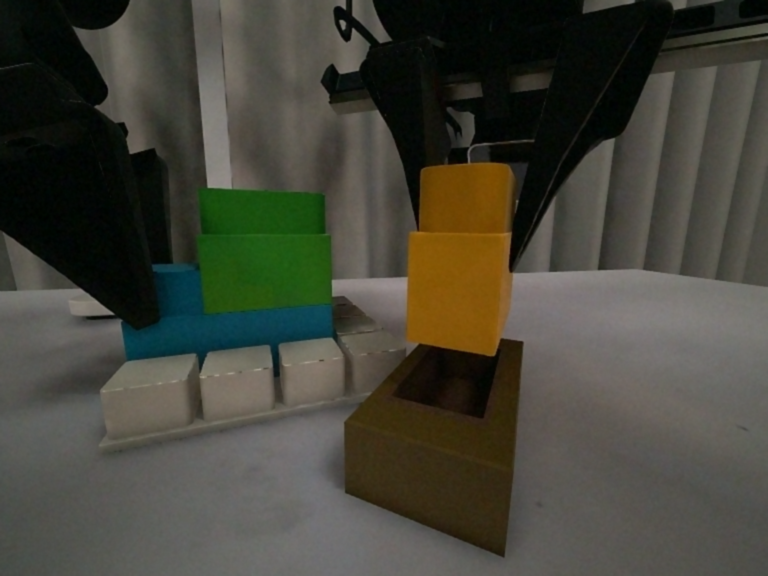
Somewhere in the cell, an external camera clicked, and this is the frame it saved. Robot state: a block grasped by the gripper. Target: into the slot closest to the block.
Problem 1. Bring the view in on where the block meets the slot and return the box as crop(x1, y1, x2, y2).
crop(270, 90, 700, 520)
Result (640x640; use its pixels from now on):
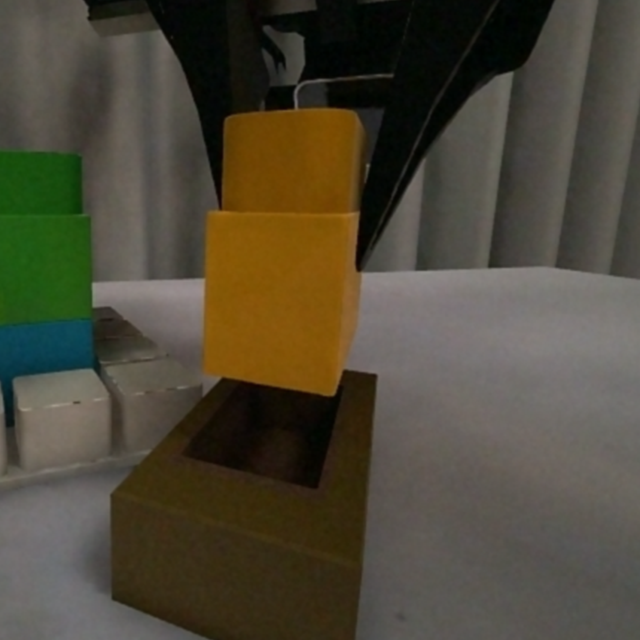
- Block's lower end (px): x=291, y=347
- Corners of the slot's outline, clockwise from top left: x=250, y=370, x=344, y=385, x=317, y=489, x=179, y=455
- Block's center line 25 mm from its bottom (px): x=297, y=256
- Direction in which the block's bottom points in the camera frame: [-0.01, 0.98, 0.20]
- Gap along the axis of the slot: 1.93 cm
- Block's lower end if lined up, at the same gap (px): x=279, y=348

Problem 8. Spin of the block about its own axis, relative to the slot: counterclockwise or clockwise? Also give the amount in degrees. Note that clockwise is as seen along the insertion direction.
0.7° clockwise

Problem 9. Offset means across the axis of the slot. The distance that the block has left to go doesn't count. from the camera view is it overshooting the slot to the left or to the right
to the right

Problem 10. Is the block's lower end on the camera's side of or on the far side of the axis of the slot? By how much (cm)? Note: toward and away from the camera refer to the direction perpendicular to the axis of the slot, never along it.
0.26 cm to the far side
